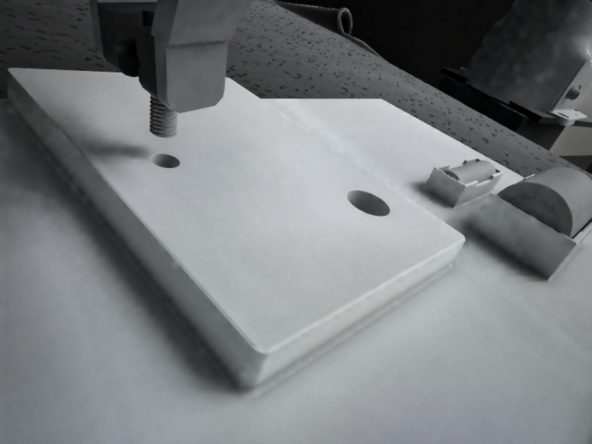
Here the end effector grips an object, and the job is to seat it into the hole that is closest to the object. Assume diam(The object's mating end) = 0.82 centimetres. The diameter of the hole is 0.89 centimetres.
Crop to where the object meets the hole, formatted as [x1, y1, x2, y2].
[110, 80, 210, 180]
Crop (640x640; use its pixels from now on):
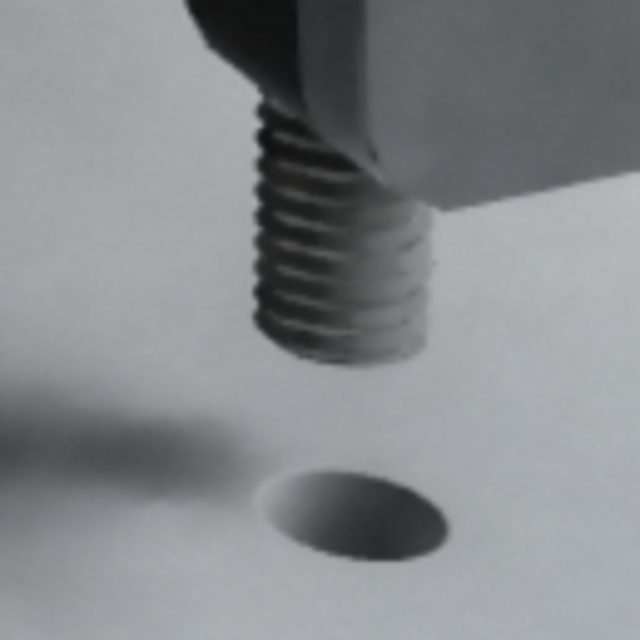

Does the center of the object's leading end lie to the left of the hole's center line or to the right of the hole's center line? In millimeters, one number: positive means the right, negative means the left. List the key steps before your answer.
Lower end at (341, 333), hole at (353, 512)
Gap along the axis ≈ 8.5 mm
Pushed straight in, it lands at (318, 485)
Its miss has a component of 39.4 px to the left
Scale that way ≈ 20.94 px/mm
Offset = 39.4 / 20.94 = 1.9 mm
Answer: -1.9

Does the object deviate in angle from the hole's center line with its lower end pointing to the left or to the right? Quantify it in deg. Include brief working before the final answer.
Lower end at (341, 333)
10 mm back along its center line: (347, 137)
If it were straight, that would be at (370, 142)
The difference has a component of 24.2 px to the left
At about 22.52 px/mm, that's 24.2 / 22.52 = 1.1 mm
Its rear end leans asin(1.1 / 10) = 6° that way, so its lower end points to the right
Answer: Right, 6 degrees

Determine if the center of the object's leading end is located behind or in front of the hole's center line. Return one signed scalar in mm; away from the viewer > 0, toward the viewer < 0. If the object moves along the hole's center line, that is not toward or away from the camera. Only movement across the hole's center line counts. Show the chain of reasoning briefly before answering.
Lower end at (341, 333), hole at (353, 512)
Gap along the axis ≈ 8.5 mm
Pushed straight in, it lands at (318, 485)
Its miss has a component of 20.5 px away from the viewer
Scale that way ≈ 9.2 px/mm
Offset = 20.5 / 9.2 = 2.2 mm
Answer: 2.2
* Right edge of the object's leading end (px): (429, 343)
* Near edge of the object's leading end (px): (335, 369)
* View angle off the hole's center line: 62 degrees
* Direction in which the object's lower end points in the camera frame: [-0.20, 0.81, 0.55]
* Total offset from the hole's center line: 2.9 mm
